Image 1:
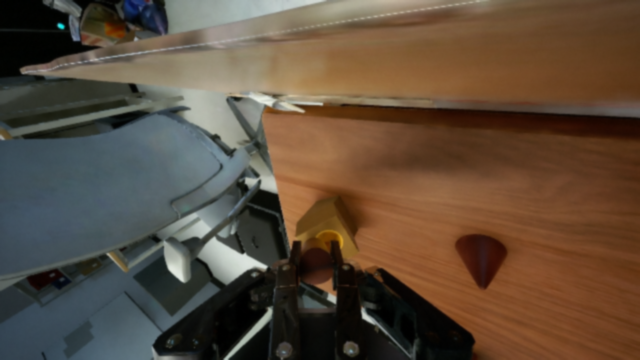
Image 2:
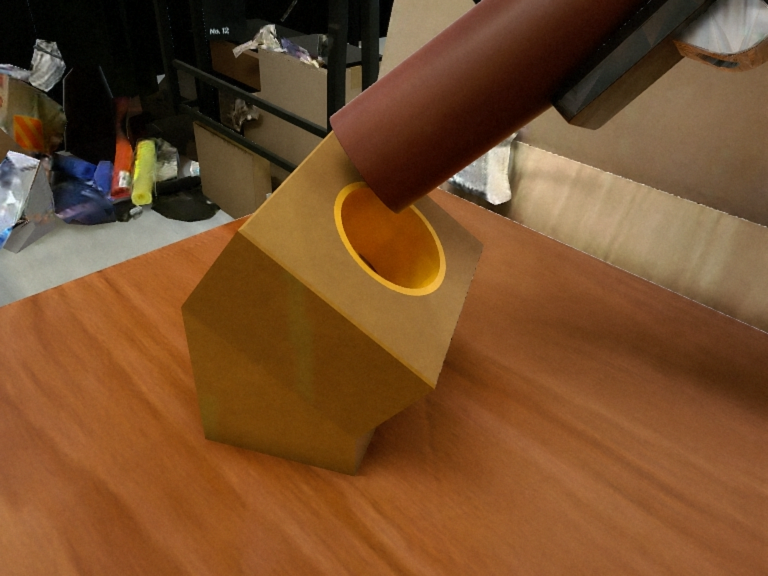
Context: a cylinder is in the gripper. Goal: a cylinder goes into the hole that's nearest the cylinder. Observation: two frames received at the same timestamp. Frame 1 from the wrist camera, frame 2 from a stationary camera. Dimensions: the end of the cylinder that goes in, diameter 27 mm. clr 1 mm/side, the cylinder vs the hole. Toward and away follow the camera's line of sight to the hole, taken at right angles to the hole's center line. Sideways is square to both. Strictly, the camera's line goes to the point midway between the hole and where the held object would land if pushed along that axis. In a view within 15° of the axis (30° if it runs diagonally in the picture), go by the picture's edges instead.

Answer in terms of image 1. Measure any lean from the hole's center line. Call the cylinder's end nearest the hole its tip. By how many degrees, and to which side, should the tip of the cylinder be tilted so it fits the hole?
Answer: 3° to the right

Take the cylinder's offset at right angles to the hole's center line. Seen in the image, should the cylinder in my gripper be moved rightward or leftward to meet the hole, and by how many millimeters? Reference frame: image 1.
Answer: Rightward, 16.0 mm

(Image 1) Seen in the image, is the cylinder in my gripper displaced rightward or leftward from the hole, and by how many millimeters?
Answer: Leftward, 16.0 mm

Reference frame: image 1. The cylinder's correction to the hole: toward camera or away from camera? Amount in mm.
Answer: Toward camera, 2.5 mm.

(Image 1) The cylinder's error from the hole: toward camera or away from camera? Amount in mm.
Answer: Away from camera, 2.5 mm.

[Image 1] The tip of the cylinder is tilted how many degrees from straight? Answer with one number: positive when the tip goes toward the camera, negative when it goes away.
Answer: -27°
